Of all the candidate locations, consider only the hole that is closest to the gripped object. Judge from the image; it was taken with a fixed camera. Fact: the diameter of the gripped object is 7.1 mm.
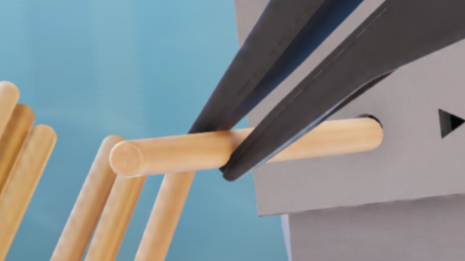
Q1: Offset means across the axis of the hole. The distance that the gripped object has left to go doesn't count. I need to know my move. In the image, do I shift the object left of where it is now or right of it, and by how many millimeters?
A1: Left of it, 3.6 mm
